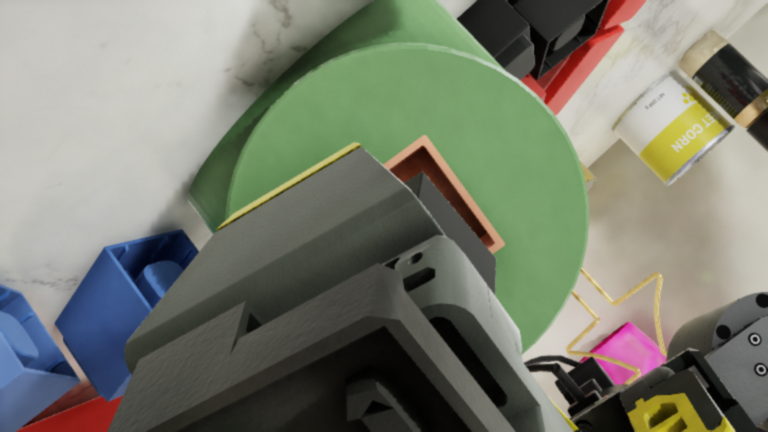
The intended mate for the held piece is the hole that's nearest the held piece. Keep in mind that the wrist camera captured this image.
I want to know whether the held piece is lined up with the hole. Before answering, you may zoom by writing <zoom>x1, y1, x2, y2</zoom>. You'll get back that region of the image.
<zoom>200, 10, 570, 380</zoom>
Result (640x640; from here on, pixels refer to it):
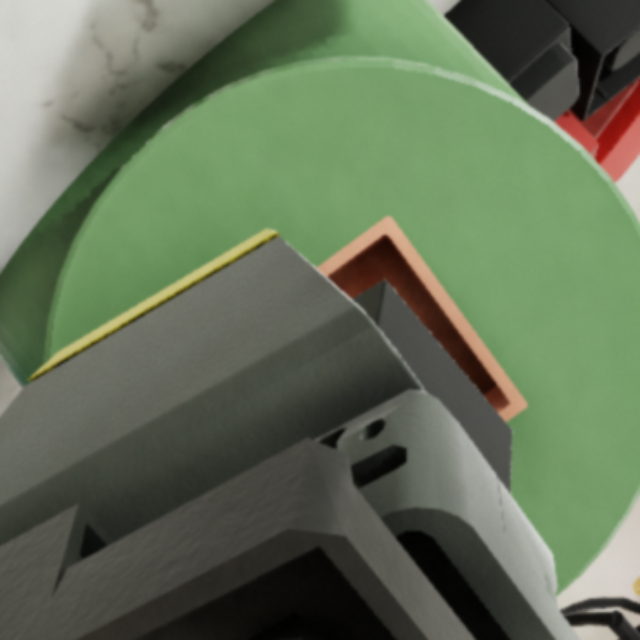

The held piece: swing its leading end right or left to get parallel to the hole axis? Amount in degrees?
left, 15°

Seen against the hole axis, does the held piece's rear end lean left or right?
left

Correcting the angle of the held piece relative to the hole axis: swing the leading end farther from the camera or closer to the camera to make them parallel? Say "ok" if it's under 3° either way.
farther
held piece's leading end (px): (364, 405)
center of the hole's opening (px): (361, 383)
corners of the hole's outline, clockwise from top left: (209, 362), (386, 232), (511, 403), (338, 525)
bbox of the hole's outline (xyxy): [209, 232, 511, 525]
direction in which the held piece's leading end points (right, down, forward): [0.14, -0.56, 0.82]
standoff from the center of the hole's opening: 11.2 mm
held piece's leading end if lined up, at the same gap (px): (367, 403)
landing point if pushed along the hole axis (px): (359, 384)
